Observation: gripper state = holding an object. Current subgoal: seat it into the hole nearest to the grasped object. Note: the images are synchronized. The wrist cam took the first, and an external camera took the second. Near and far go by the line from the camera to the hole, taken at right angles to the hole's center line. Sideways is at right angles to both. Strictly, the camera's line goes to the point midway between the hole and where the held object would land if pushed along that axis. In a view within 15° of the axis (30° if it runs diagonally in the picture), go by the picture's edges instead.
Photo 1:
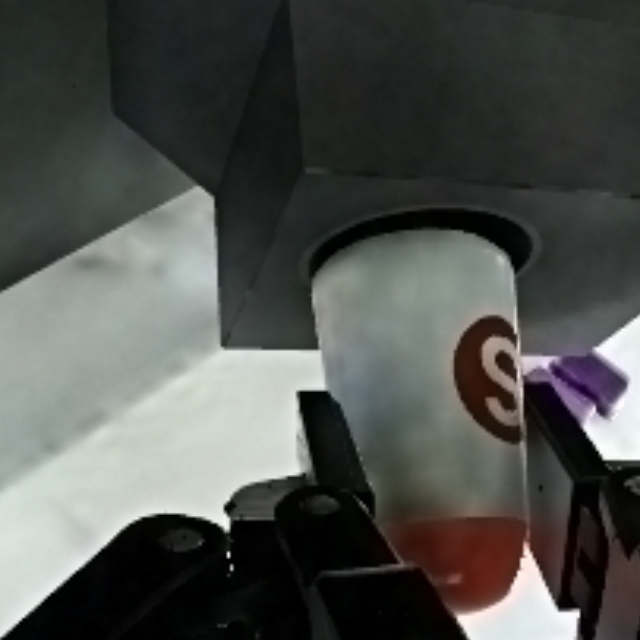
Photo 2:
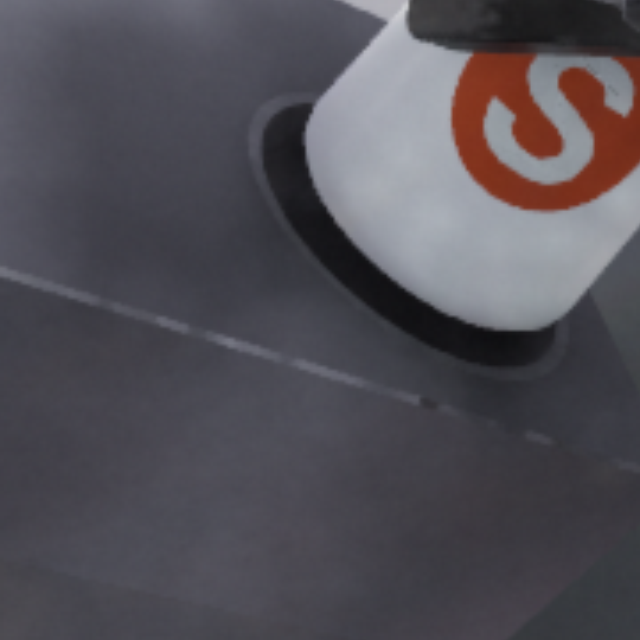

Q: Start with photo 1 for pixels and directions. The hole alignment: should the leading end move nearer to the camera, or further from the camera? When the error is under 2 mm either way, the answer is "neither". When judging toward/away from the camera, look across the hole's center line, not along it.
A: neither
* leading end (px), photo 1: (410, 266)
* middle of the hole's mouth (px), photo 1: (420, 261)
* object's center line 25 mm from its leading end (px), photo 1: (425, 405)
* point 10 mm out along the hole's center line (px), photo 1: (427, 315)
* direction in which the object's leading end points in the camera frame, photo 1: [-0.04, -0.95, 0.32]
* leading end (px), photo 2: (424, 225)
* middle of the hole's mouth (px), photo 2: (411, 229)
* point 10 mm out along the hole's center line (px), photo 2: (468, 164)
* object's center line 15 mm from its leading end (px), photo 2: (510, 126)
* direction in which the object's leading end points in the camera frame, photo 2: [-0.50, 0.67, 0.55]
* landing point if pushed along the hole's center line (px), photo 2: (421, 228)
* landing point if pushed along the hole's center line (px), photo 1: (410, 263)
